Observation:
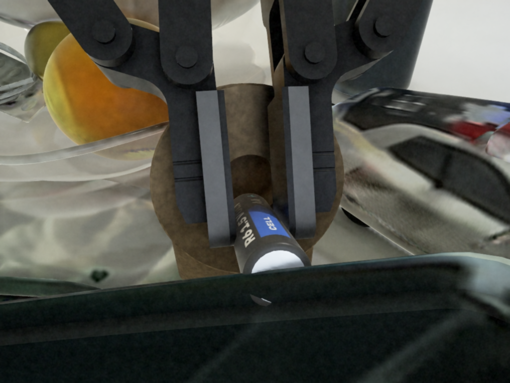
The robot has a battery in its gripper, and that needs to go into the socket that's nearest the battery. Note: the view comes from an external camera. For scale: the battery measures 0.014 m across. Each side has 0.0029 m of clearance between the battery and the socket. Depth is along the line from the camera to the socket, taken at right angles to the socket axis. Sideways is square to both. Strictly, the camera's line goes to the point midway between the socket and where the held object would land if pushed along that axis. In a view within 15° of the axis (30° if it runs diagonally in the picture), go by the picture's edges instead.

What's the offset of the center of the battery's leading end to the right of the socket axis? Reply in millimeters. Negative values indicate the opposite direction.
-4.1
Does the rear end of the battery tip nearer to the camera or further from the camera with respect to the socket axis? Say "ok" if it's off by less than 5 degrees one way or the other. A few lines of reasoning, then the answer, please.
If it were straight, the battery would be seen about 19° from end-on
It's seen about 16° from end-on
Its rear end leans 19 - 16 = 3° nearer to the camera, so its leading end points further from the camera
Answer: ok
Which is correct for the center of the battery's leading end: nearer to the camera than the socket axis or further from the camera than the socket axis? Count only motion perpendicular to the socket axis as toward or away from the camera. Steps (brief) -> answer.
Leading end at (248, 214), socket at (250, 184)
Gap along the axis ≈ 5.5 mm
Pushed straight in, it lands at (246, 208)
Its miss has a component of 20.7 px further from the camera
Scale that way ≈ 2.92 px/mm
Offset = 20.7 / 2.92 = 7.1 mm
Answer: Further
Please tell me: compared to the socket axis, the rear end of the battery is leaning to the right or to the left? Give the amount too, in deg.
Right, 2 degrees
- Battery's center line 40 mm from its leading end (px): (270, 259)
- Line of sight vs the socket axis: 16 degrees
